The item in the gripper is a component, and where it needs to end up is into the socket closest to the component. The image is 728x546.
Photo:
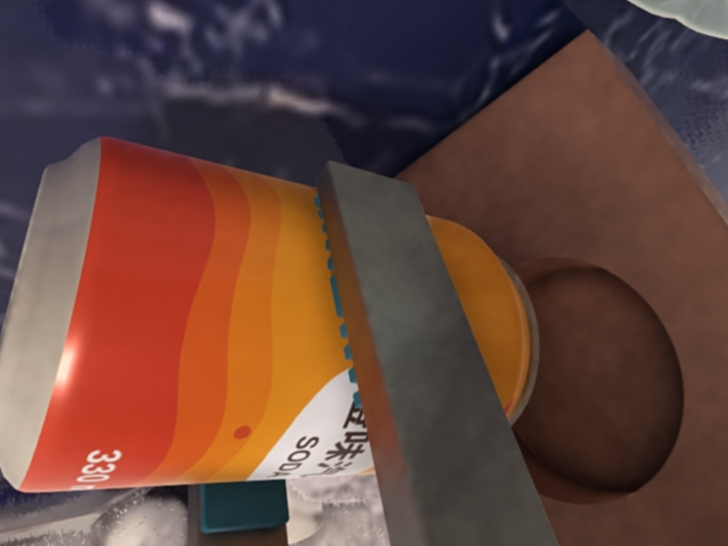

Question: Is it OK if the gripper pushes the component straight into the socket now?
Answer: Not yet. Tilt the component's rear end 11 deg towards the camera, pivoting on its leading end. Move the component 7.3 mm down in the image and 15.8 mm towards the camera. Then push it straight in.
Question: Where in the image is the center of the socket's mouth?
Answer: [552, 371]
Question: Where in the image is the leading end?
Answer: [463, 340]
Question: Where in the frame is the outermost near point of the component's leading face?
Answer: [540, 342]
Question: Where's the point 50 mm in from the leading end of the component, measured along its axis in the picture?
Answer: [315, 324]
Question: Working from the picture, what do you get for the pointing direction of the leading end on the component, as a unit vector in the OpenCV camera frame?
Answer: [0.85, 0.22, 0.49]
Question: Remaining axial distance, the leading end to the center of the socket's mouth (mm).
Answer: 21.9 mm
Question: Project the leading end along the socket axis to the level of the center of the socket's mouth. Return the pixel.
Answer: [503, 343]
